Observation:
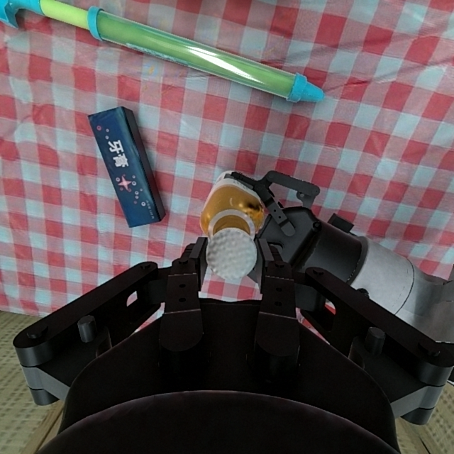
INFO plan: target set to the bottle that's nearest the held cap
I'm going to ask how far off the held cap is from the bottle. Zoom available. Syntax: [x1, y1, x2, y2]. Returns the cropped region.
[170, 210, 270, 310]
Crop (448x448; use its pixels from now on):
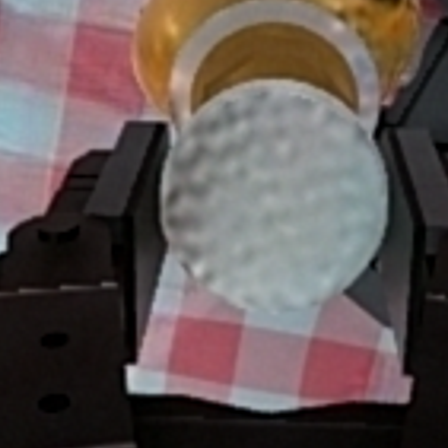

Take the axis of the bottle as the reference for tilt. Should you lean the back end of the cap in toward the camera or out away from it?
away

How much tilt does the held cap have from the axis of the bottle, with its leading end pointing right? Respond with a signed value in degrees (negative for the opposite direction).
+0.2

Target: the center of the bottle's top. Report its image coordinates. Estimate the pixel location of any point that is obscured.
(273, 123)

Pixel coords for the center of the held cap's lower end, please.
(274, 186)

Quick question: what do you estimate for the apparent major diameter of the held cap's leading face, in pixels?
216 px

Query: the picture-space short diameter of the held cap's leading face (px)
212 px

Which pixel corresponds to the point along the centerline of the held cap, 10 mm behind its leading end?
(273, 197)

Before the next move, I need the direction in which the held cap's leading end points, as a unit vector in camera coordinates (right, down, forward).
[0.03, -0.06, 1.00]

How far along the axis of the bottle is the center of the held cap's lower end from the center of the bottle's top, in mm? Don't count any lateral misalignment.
24.5 mm

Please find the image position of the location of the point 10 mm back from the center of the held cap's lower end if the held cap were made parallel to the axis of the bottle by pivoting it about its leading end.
(273, 216)

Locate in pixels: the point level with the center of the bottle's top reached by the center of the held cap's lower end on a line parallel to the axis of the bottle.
(274, 125)
